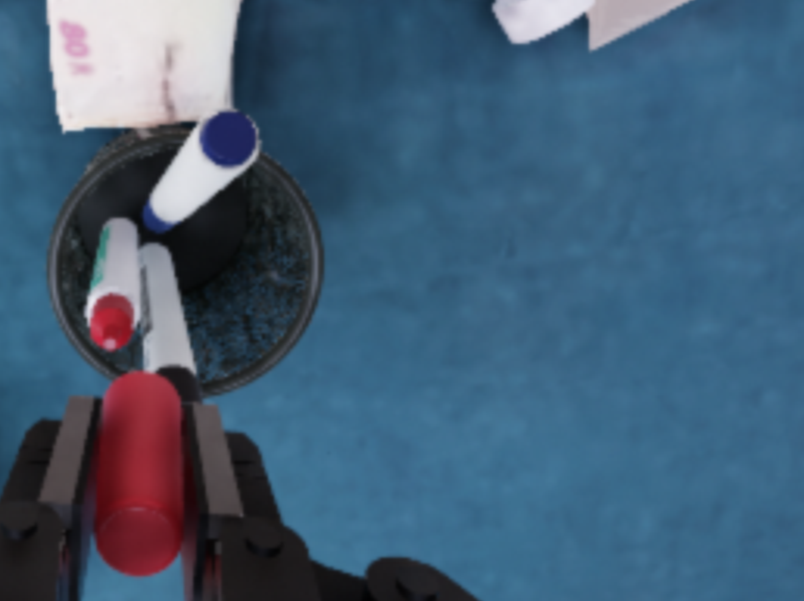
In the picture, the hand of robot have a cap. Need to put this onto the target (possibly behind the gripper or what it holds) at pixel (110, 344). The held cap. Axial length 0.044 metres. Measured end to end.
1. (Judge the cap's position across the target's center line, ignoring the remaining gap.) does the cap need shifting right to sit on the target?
no

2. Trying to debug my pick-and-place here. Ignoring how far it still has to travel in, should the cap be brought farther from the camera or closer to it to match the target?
Closer

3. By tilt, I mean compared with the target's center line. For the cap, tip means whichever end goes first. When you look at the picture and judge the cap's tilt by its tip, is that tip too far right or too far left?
The tip is too far right.
